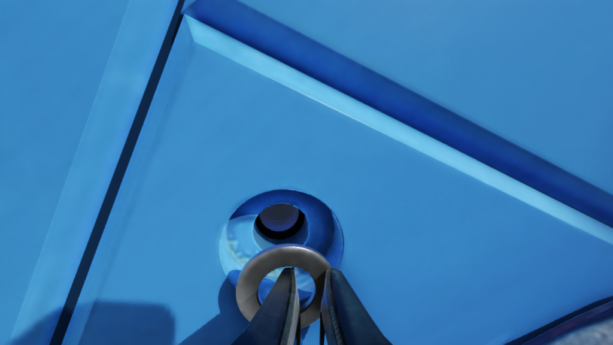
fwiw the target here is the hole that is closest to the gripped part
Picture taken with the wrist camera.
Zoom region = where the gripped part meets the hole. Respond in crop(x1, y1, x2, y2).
crop(210, 95, 460, 345)
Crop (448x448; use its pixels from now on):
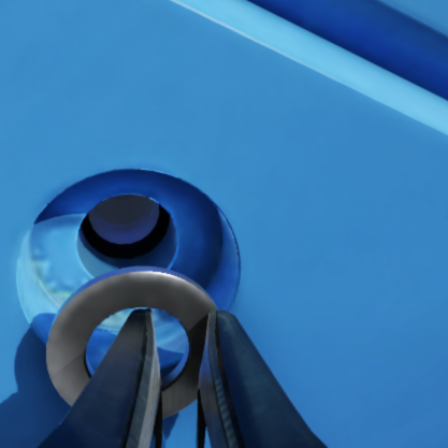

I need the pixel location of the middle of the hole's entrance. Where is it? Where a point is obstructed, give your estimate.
[131, 275]

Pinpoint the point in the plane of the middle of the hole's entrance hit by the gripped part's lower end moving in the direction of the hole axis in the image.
[134, 318]

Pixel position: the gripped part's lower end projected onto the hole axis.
[133, 297]

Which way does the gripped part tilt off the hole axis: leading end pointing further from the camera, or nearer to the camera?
nearer

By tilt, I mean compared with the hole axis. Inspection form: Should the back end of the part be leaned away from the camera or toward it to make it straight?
The back end should be leaned 4.4° toward the camera.

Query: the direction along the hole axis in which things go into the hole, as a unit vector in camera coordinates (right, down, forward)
[-0.12, -0.22, 0.97]

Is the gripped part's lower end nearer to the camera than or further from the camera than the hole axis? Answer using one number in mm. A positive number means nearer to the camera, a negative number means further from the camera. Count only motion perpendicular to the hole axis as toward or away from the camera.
-8.6

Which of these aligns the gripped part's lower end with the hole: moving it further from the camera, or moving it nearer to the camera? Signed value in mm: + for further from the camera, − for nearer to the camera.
-8.6

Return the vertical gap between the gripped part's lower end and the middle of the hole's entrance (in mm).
8.1

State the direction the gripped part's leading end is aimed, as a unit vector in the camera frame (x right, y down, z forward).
[-0.15, -0.29, 0.95]

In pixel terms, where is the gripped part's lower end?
[136, 343]
